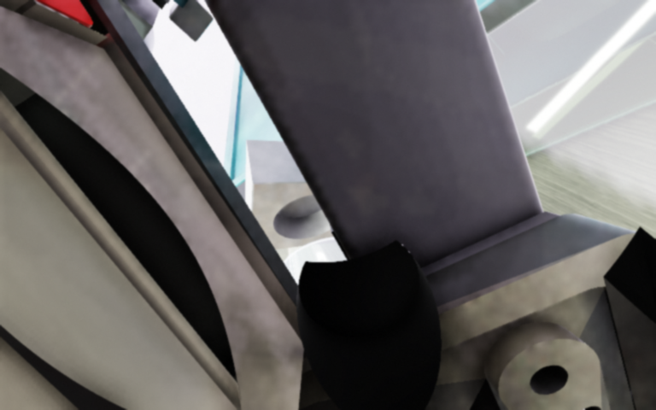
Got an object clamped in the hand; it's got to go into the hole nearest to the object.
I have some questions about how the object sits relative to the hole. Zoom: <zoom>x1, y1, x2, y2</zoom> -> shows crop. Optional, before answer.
<zoom>180, 110, 380, 310</zoom>
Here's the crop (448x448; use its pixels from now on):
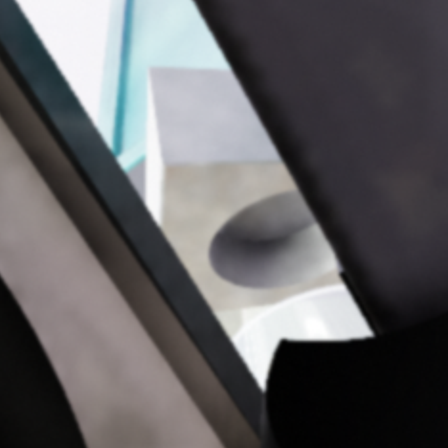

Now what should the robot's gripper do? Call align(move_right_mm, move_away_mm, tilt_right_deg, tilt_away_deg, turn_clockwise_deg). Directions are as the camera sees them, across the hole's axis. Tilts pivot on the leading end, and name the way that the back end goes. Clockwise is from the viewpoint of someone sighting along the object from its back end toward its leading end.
align(0.2, 8.7, 0, 1, 0)
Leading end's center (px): (318, 335)
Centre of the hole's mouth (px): (291, 243)
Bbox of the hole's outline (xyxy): [209, 188, 369, 288]
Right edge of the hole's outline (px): (369, 219)
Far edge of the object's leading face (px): (328, 369)
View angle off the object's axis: 65°
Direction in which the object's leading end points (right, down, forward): [-0.28, -0.75, 0.60]
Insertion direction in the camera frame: [-0.28, -0.76, 0.58]
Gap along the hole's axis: 0.0300 m
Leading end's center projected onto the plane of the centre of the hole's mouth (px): (284, 224)
